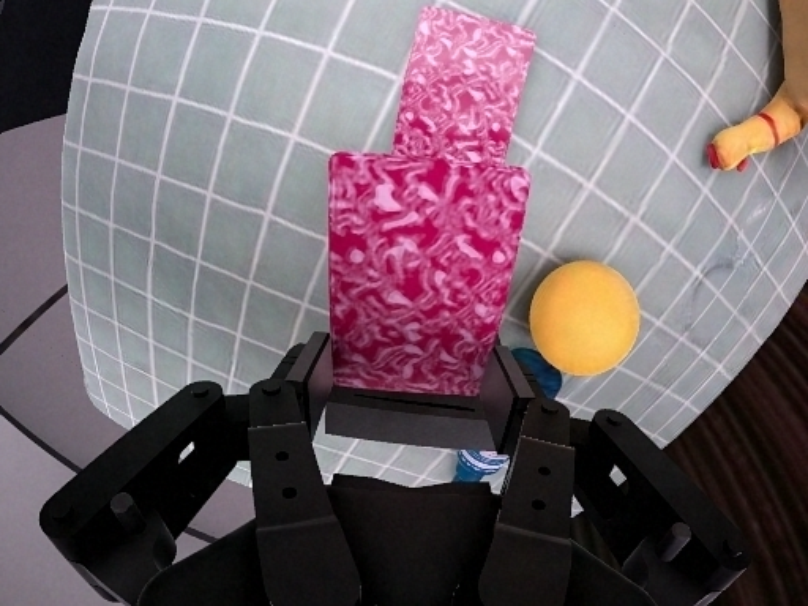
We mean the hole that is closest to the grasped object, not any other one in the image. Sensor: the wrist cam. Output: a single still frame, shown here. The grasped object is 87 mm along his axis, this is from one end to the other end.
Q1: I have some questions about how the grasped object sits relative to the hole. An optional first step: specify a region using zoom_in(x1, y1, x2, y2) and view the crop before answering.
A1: zoom_in(210, 50, 650, 490)
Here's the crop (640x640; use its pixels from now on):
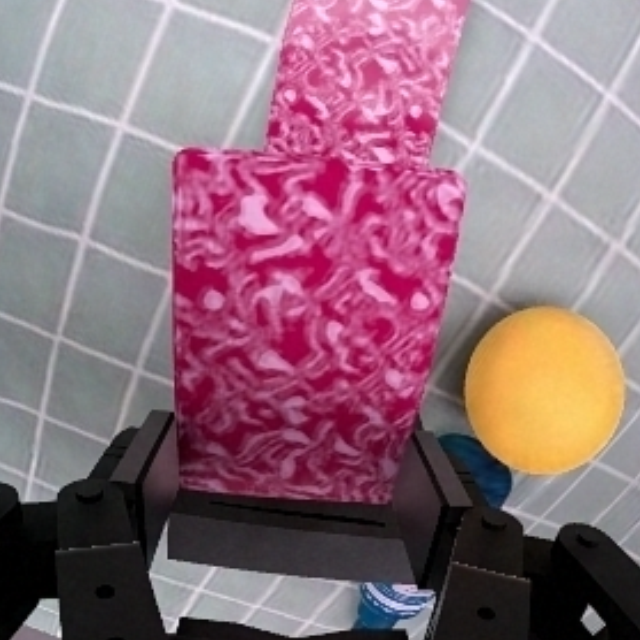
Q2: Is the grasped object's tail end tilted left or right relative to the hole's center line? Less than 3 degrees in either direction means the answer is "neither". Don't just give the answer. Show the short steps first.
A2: Leading end at (285, 498)
50 mm back along its center line: (305, 330)
If it were straight, that would be at (325, 335)
The difference has a component of 20.0 px left
At about 4.76 px/mm, that's 20.0 / 4.76 = 4.2 mm
Its tail end leans asin(4.2 / 50) = 5° that way, so its leading end points right
=> left
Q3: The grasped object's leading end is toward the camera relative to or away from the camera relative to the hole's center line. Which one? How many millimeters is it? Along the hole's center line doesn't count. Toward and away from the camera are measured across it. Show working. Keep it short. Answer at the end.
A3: Leading end at (285, 498), hole at (298, 513)
Gap along the axis ≈ 25.5 mm
Pushed straight in, it lands at (271, 555)
Its miss has a component of 46.8 px toward the camera
Scale that way ≈ 2.42 px/mm
Offset = 46.8 / 2.42 = 19.3 mm
=> 19.3 mm toward
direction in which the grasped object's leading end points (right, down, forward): [-0.08, 0.85, 0.53]
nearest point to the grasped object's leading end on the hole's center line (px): (314, 456)
